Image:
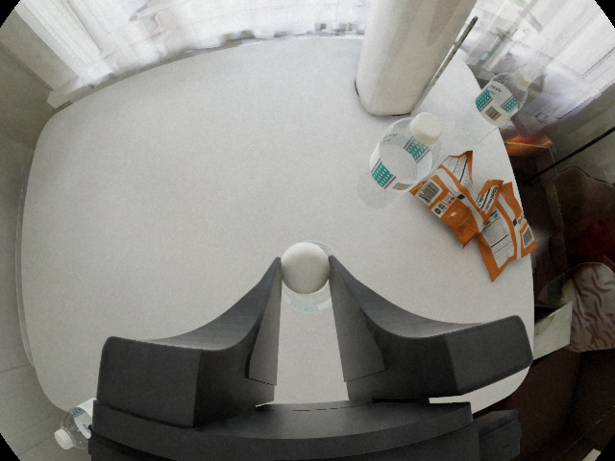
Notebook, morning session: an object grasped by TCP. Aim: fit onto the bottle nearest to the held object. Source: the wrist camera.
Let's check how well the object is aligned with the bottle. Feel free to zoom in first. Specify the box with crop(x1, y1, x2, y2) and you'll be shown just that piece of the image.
crop(250, 230, 350, 330)
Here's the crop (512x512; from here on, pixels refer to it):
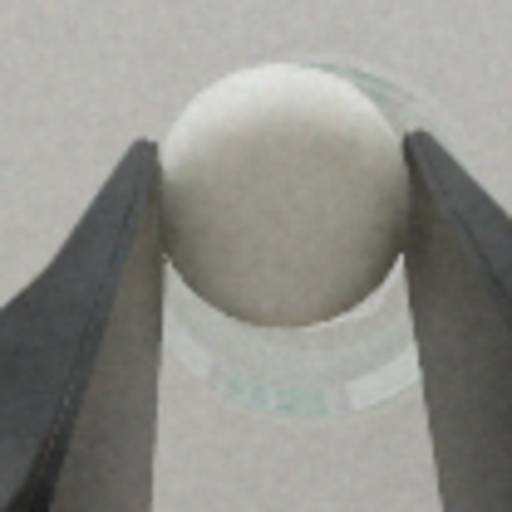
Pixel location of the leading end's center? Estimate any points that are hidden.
(281, 185)
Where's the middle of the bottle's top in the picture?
(321, 244)
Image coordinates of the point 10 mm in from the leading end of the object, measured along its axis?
(284, 209)
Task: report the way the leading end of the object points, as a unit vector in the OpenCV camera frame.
[-0.05, -0.12, 0.99]
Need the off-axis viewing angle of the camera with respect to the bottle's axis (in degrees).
2
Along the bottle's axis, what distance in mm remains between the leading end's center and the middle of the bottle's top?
Hard to tell when looking along the axis: roughly 16 to 34 mm. A look from the side would settle it.
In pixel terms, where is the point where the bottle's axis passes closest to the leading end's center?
(327, 249)
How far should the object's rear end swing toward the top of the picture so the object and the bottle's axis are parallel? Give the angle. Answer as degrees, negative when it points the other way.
16
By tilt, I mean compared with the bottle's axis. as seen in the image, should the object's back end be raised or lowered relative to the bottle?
it should be raised.
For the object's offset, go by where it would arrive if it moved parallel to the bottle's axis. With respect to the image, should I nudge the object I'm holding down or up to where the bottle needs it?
down
